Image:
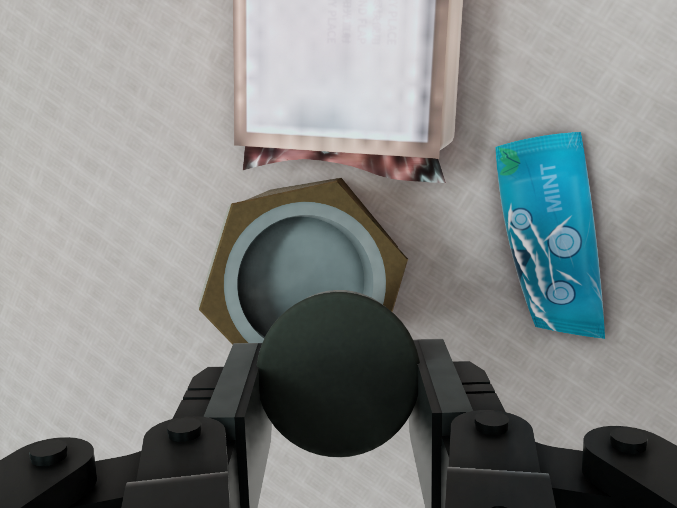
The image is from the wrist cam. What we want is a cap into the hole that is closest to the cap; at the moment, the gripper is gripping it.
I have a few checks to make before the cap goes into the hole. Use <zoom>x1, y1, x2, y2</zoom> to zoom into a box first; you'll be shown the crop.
<zoom>90, 98, 500, 508</zoom>
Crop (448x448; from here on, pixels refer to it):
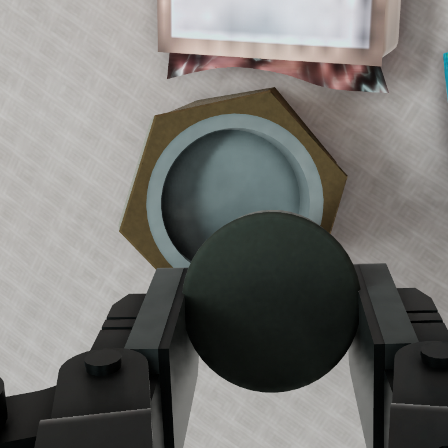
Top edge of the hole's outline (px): (236, 127)
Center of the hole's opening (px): (236, 203)
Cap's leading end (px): (272, 287)
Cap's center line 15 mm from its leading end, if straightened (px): (288, 300)
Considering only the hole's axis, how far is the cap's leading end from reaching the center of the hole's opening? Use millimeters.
Hard to tell when looking along the axis: about 16 to 36 mm. A look from the side would help.
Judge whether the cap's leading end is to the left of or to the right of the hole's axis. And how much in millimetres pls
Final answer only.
2.2 mm right
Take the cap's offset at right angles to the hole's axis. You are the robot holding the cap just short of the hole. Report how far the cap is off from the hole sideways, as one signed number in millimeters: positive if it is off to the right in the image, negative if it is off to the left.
+2.2 mm
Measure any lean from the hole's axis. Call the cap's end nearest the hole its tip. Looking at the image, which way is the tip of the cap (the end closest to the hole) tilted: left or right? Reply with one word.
right
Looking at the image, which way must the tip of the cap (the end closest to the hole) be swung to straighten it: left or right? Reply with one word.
left
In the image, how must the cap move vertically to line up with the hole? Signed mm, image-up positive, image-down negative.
+14.9 mm
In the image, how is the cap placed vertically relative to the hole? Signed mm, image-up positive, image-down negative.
-14.9 mm
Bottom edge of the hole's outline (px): (236, 278)
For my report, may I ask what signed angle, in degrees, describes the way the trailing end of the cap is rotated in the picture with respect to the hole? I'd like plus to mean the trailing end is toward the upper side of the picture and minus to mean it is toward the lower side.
+2.4°
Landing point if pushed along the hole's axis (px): (245, 265)
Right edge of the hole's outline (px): (309, 202)
